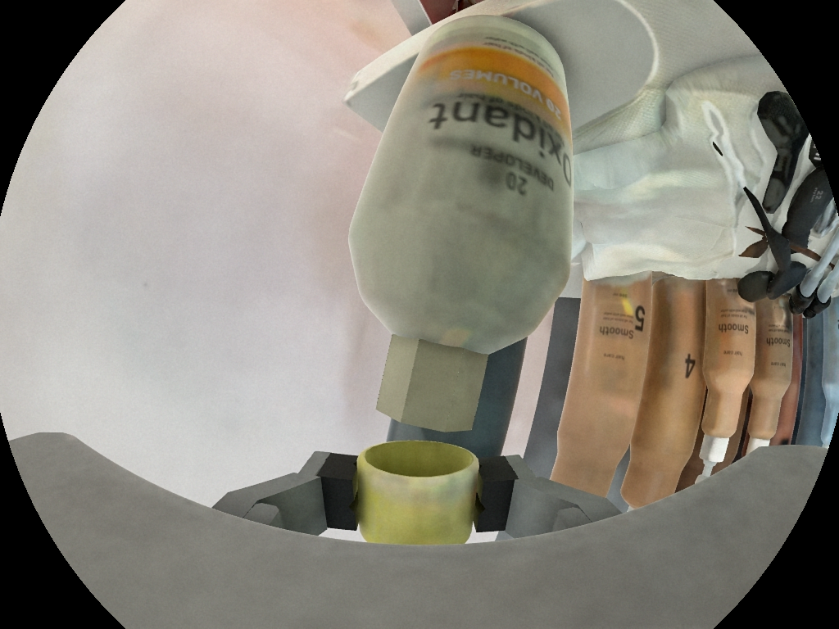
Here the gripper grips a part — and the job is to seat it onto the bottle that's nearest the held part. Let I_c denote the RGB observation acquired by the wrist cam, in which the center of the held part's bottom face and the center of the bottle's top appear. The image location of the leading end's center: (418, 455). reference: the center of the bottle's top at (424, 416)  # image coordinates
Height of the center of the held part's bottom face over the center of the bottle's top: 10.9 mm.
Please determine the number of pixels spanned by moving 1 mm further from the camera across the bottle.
0.7
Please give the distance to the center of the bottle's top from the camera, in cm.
8.6 cm
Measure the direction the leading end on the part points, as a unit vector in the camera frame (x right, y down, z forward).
[0.03, -0.99, 0.13]
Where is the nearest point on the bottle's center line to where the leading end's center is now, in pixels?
(416, 451)
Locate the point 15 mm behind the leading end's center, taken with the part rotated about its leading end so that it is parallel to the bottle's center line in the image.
(407, 500)
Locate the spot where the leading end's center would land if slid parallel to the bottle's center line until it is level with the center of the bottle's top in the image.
(426, 419)
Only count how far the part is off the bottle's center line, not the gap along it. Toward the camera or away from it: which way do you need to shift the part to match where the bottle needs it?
Away
